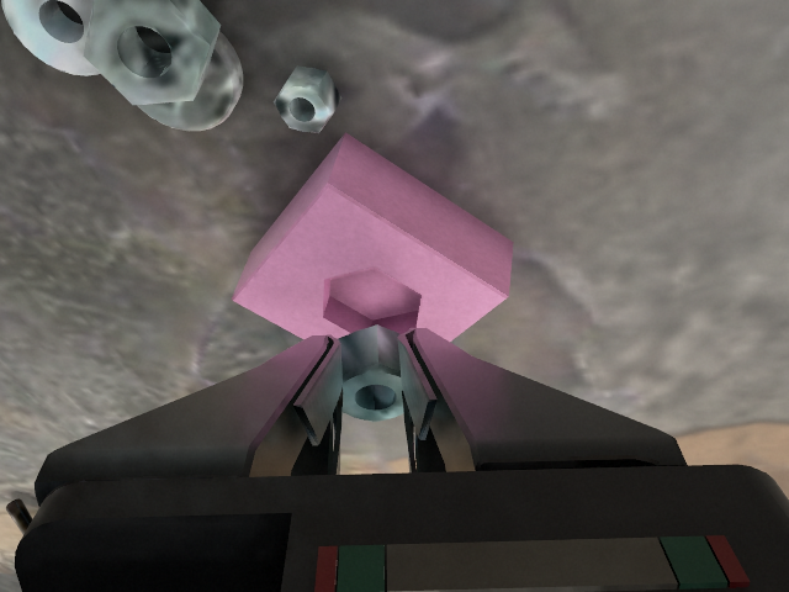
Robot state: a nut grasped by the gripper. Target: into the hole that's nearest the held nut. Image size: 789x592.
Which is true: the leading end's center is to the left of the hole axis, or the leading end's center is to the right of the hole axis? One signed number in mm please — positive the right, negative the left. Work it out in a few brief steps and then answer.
Leading end at (374, 352), hole at (370, 306)
Gap along the axis ≈ 11.8 mm
Pushed straight in, it lands at (384, 309)
Its miss has a component of 14.1 px to the right
Scale that way ≈ 4.79 px/mm
Offset = 14.1 / 4.79 = 2.9 mm
Answer: 2.9
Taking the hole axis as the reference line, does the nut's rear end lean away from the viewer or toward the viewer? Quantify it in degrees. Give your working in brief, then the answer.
If it were straight, the nut would be seen about 52° from end-on
It's seen about 50° from end-on
Its rear end leans 52 - 50 = 2° toward the viewer, so its leading end points away from the viewer
Answer: Toward, 2°
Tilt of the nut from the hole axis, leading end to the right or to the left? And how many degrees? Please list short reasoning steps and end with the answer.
Leading end at (374, 352)
10 mm back along its center line: (375, 393)
If it were straight, that would be at (365, 393)
The difference has a component of 10.2 px to the right
At about 5.28 px/mm, that's 10.2 / 5.28 = 1.9 mm
Its rear end leans asin(1.9 / 10) = 11° that way, so its leading end points to the left
Answer: Left, 11°
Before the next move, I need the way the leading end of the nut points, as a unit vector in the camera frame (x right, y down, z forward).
[-0.04, -0.72, 0.70]
